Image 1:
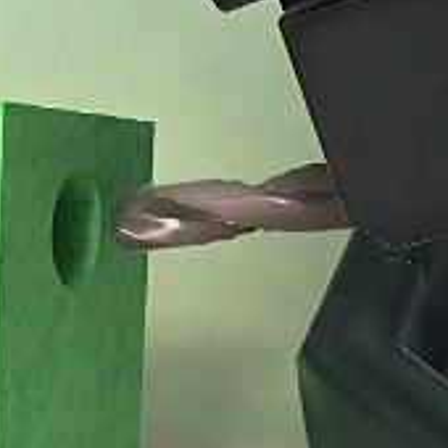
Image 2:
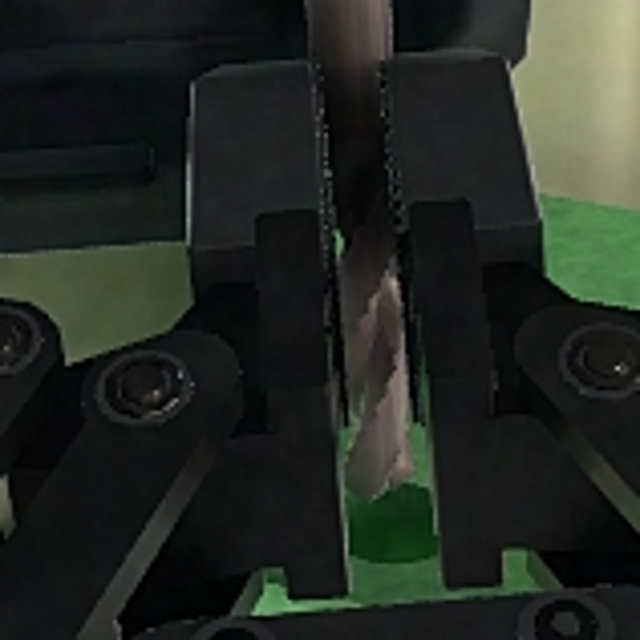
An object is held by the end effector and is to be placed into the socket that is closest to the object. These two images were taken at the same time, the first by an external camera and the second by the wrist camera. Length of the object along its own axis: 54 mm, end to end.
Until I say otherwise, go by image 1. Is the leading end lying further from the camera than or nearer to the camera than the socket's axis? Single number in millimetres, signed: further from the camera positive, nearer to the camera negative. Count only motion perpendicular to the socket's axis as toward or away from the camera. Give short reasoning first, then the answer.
Image 1: leading end at [107, 224], socket at [77, 228]
Image 2: leading end at [380, 492], socket at [389, 521]
Let g be the gap along the axis, d the offset away from image 1's camera, and s the offset downward in image 1
s ≈ -0.5 mm
In image 1 it looks 2.6 mm out along the axis: 0.91 g + 0.4 d = 2.6
In image 2 it looks -0.7 mm across the axis (right is positive): -0.97 d + 0.26 s = -0.7
Solving: g = 2.6 mm, d = 0.6 mm
=> +0.6

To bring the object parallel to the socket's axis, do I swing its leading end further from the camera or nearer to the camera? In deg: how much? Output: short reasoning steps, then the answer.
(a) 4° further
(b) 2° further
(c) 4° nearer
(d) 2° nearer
If it were straight, the object would be seen about 67° from end-on
It's seen about 71° from end-on
Its rear end leans 71 - 67 = 4° further from the camera, so its leading end points nearer to the camera
=> a

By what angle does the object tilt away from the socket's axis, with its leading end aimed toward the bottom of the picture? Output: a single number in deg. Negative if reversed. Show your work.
Leading end at [107, 224]
10 mm back along its center line: [223, 209]
If it were straight, that would be at [221, 229]
The difference has a component of 20.3 px toward the top of the picture
At about 12.07 px/mm, that's 20.3 / 12.07 = 1.7 mm
Its rear end leans asin(1.7 / 10) = 10° that way, so its leading end points toward the bottom of the picture
=> +10
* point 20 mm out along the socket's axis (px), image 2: [401, 274]
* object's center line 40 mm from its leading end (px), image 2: [348, 20]
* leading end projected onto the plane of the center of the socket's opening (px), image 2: [378, 522]
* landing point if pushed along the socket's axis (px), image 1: [80, 223]

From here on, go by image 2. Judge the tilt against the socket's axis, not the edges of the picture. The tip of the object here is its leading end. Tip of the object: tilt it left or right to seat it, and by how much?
Left by 5°

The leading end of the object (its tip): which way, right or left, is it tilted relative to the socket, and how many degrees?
Right, 5°
